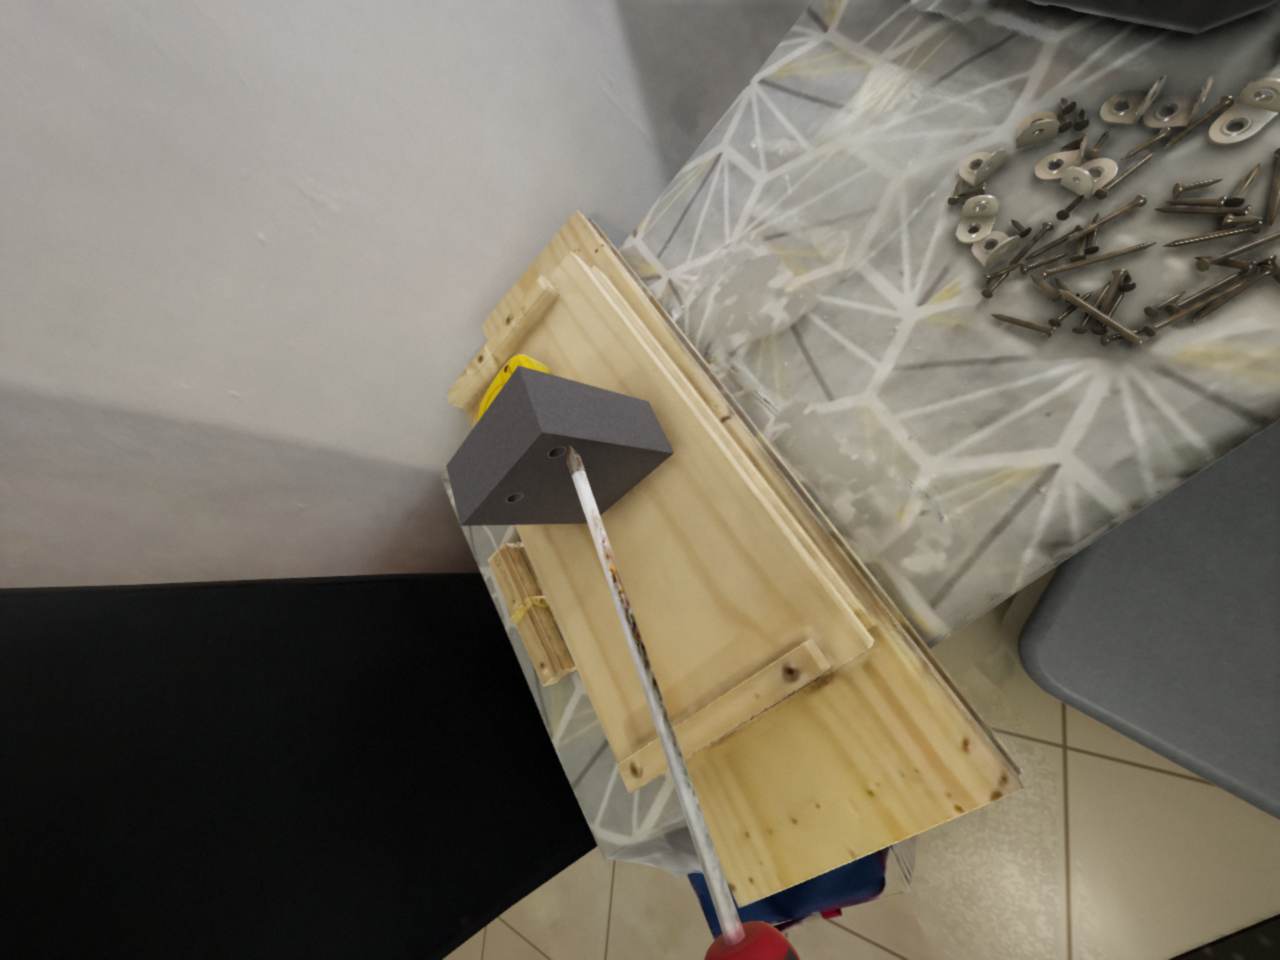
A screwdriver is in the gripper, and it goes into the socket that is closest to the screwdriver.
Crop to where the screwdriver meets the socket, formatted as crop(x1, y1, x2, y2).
crop(470, 390, 610, 530)
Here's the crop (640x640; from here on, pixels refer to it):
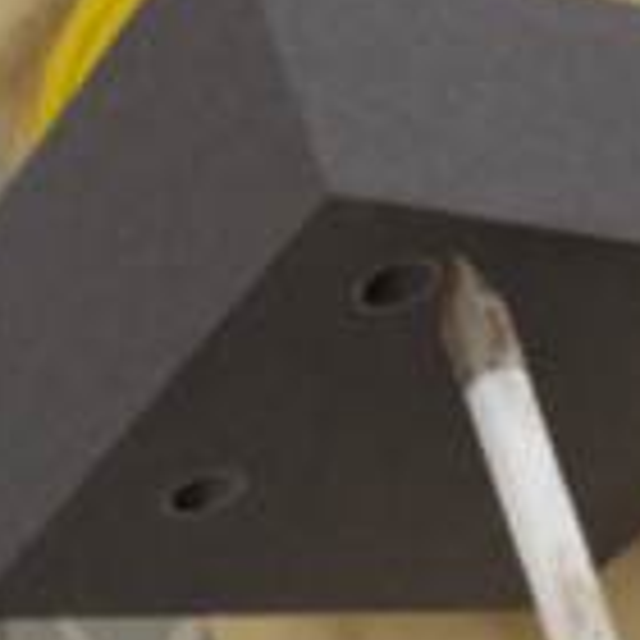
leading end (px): [453, 261]
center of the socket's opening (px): [397, 284]
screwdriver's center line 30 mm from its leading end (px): [564, 565]
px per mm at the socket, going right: 11.6
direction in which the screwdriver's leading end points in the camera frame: [-0.36, -0.80, 0.47]
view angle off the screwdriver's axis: 54.5 degrees
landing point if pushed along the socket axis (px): [436, 216]
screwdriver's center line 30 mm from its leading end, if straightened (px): [572, 575]
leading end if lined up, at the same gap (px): [413, 328]
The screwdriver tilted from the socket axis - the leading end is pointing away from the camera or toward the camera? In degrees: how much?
away, 4.4 degrees
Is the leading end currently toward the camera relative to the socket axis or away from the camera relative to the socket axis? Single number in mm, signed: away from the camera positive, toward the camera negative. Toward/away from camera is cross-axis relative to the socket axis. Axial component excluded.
-8.4
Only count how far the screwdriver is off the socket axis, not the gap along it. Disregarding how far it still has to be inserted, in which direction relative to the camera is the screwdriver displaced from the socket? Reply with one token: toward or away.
toward
